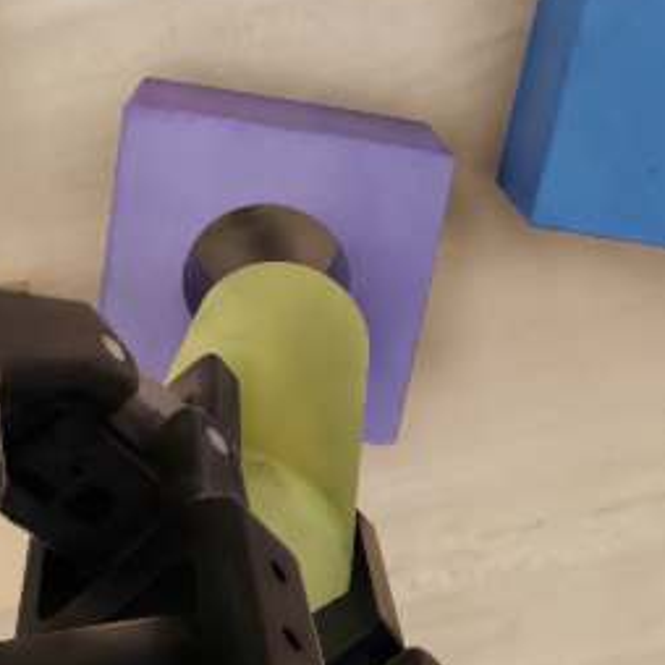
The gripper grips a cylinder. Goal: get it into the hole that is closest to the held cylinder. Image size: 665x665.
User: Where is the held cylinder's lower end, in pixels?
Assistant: [280, 342]
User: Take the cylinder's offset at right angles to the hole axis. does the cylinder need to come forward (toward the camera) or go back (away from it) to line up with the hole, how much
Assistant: forward, 6 mm
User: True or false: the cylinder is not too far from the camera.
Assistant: False
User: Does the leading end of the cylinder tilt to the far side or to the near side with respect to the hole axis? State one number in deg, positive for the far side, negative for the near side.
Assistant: -1
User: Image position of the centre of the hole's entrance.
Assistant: [266, 284]
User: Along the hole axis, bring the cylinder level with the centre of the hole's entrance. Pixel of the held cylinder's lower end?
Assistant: [279, 307]
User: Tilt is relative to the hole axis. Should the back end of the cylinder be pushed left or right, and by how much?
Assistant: Right, 7°
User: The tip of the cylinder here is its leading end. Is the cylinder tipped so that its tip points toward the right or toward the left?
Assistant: Its tip points toward the right.
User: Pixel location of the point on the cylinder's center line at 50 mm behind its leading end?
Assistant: [247, 470]
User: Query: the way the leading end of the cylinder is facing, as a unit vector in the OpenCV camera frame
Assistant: [0.13, -0.28, 0.95]
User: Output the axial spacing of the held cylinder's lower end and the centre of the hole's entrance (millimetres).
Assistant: 20 mm
